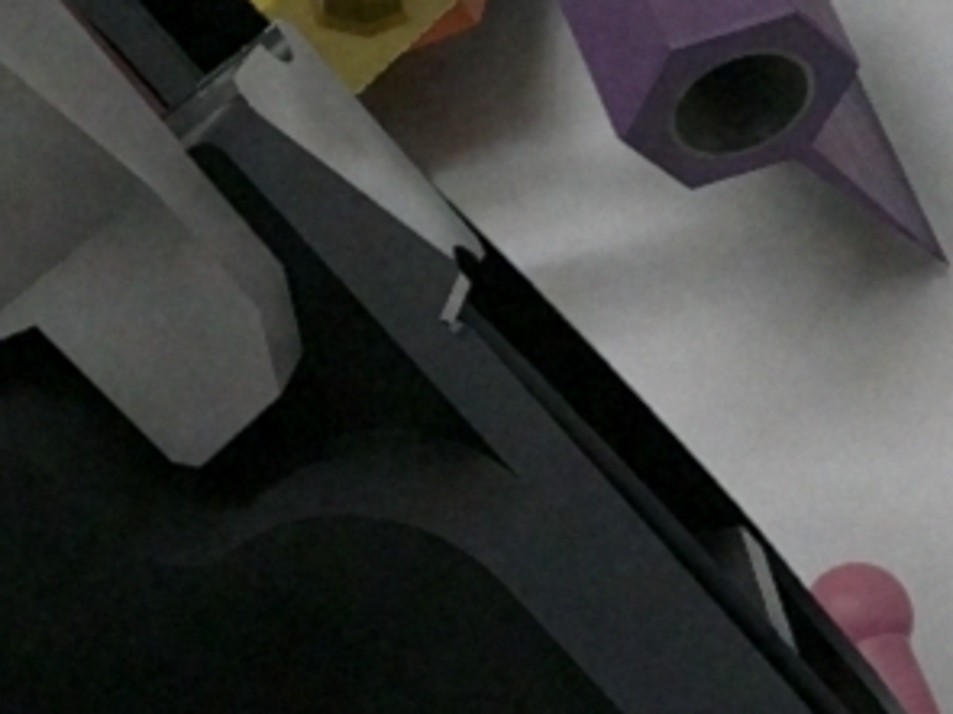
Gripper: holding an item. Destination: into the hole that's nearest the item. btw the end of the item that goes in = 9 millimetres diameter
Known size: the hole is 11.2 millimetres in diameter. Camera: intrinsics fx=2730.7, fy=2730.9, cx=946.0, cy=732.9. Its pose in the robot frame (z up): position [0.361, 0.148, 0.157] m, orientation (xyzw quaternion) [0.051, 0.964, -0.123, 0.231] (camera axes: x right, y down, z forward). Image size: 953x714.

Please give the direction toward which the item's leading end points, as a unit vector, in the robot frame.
[0.37, -0.93, 0.02]

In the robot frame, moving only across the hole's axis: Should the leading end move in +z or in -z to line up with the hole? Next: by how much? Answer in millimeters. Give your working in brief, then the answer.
Move right ≈ 8.1 mm, along [-0.88, -0.35, -0.33]
Move away from the camera ≈ -15.3 mm, along [0.30, 0.12, -0.95]
z: 8.1 × -0.33 + -15.3 × -0.95 = 11.9 mm
Final answer: 11.9 mm +z

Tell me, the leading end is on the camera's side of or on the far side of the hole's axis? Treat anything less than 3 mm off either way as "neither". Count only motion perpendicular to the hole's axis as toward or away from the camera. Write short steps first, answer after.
Leading end at [836, 572], hole at [741, 104]
Gap along the axis ≈ 33.3 mm
Pushed straight in, it lands at [696, 249]
Its miss has a component of 113.8 px away from the camera
Scale that way ≈ 7.43 px/mm
Offset = 113.8 / 7.43 = 15.3 mm
Final answer: Far side

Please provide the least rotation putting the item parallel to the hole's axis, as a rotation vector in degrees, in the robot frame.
[1, 0, 0]
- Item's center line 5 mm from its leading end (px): [859, 624]
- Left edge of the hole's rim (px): [676, 133]
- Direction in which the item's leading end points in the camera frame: [-0.37, -0.84, 0.39]
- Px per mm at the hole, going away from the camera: 7.9
